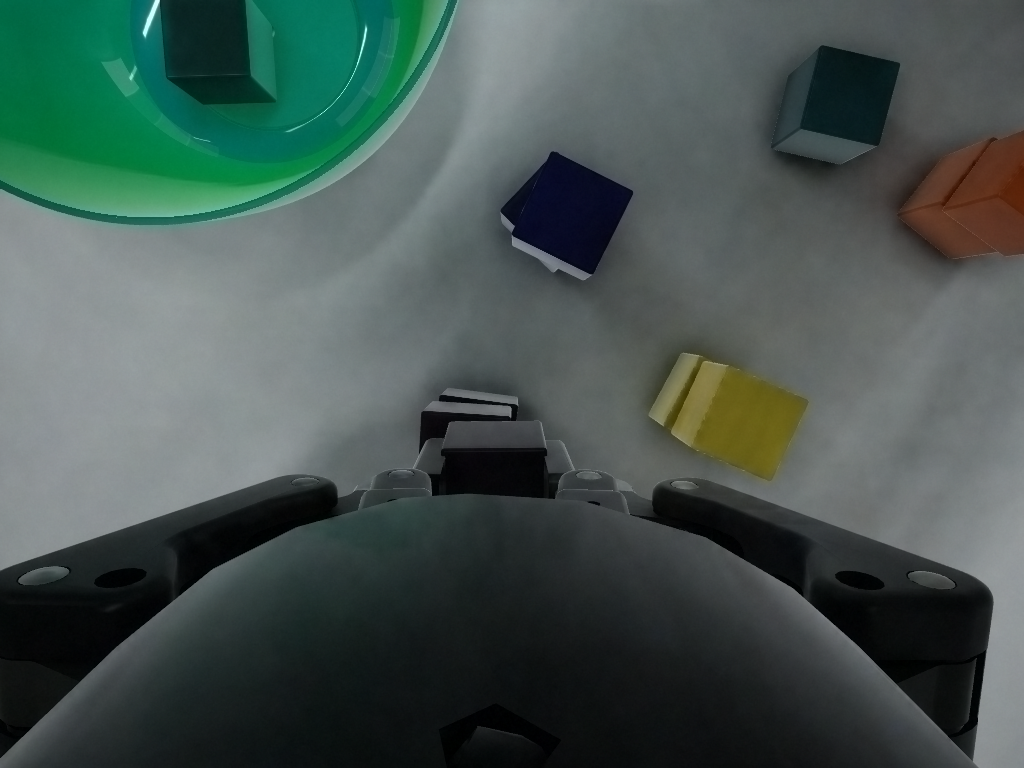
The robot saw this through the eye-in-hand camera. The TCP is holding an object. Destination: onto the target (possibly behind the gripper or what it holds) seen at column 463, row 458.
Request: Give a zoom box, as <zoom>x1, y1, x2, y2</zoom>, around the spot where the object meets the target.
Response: <zoom>360, 370, 610, 620</zoom>
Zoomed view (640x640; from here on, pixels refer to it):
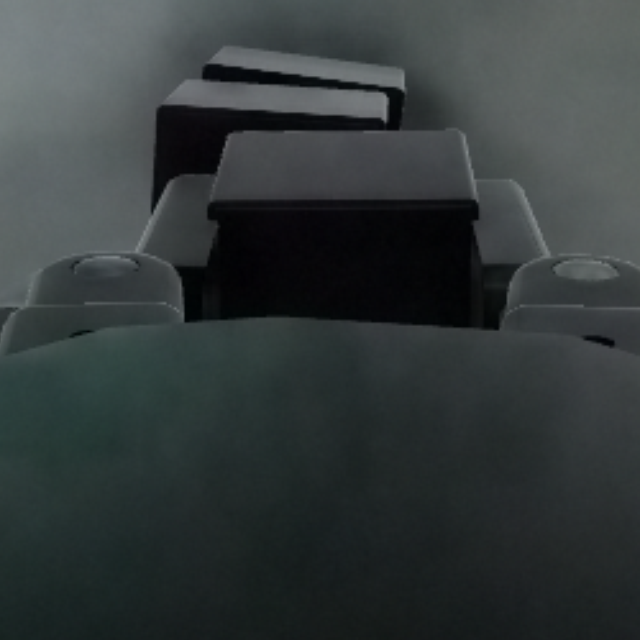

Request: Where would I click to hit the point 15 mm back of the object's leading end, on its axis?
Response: (345, 291)

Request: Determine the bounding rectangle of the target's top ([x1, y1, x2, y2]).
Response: [142, 103, 388, 347]

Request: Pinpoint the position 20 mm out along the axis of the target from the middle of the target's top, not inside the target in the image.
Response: (249, 265)

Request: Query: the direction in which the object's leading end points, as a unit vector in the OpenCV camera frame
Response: [-0.02, -0.21, 0.98]

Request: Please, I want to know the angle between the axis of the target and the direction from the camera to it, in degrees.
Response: 12

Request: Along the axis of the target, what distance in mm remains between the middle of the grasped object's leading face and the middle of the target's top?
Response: Unclear when looking along the axis: probably 0 to 16 mm. A side view would help.

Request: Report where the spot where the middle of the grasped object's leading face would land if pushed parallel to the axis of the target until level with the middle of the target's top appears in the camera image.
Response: (347, 235)

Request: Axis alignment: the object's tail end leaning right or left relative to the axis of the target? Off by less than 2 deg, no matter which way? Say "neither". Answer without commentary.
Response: neither

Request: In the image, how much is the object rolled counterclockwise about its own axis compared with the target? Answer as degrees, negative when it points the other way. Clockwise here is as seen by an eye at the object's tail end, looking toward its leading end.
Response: 4

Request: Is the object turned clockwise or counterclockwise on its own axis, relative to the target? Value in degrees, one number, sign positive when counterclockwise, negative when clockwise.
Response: 4

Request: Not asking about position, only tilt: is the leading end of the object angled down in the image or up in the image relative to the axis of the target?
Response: up

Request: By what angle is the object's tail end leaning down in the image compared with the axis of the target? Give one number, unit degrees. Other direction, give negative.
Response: 7

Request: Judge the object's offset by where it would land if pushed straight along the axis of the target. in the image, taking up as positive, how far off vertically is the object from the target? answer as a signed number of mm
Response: -1.1 mm

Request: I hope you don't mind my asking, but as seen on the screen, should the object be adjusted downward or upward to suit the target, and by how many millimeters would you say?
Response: Upward, 1.1 mm

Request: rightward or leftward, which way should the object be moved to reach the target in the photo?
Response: leftward

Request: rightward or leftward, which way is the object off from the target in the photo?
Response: rightward
